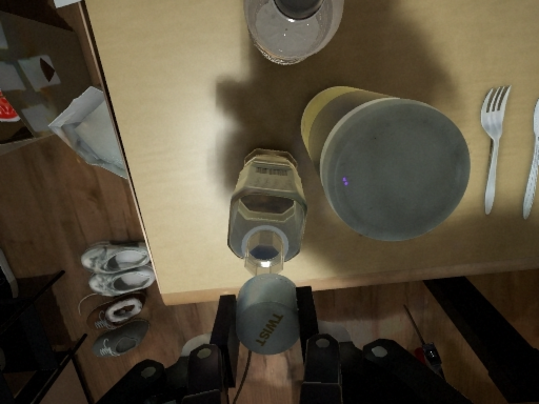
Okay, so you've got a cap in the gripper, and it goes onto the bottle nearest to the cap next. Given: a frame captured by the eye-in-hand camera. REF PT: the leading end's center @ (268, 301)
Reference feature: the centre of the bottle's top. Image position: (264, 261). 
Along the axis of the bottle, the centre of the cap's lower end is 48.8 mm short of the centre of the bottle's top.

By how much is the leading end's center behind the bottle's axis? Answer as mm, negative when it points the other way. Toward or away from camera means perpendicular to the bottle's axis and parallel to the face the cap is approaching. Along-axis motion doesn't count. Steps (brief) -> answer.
Leading end at (268, 301), bottle at (264, 261)
Gap along the axis ≈ 48.8 mm
Pushed straight on, it lands at (269, 254)
Its miss has a component of 6.9 px toward the viewer
Scale that way ≈ 1.42 px/mm
Offset = 6.9 / 1.42 = 4.9 mm
Answer: -4.9
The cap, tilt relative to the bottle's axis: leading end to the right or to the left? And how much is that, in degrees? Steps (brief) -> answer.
Leading end at (268, 301)
20 mm back along its center line: (268, 327)
If it were straight, that would be at (268, 327)
The difference has a component of 0.2 px to the right
At about 2.25 px/mm, that's 0.2 / 2.25 = 0.1 mm
Its rear end leans asin(0.1 / 20) = 0° that way
Answer: 0°
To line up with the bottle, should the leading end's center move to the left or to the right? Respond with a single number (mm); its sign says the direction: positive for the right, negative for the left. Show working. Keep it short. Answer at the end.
Leading end at (268, 301), bottle at (264, 261)
Gap along the axis ≈ 48.8 mm
Pushed straight on, it lands at (269, 254)
Its miss has a component of 5.3 px to the right
Scale that way ≈ 1.6 px/mm
Offset = 5.3 / 1.6 = 3.3 mm
Answer: -3.3
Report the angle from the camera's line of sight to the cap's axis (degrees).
34°
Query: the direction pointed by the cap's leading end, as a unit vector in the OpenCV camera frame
[0.01, -0.32, 0.95]
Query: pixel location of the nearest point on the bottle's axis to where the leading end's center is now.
(261, 309)
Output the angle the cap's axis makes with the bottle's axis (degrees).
1°
